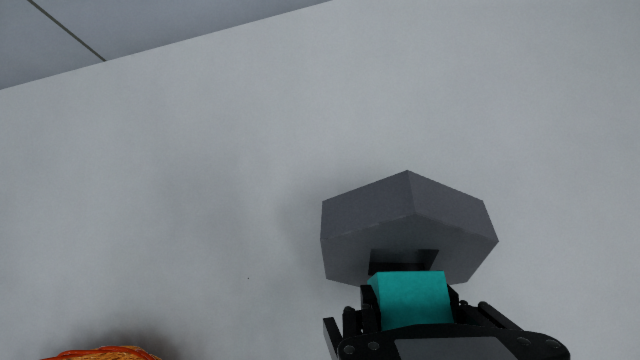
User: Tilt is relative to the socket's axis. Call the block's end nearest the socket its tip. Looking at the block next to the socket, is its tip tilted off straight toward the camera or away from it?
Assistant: Its tip is tilted off toward the camera.
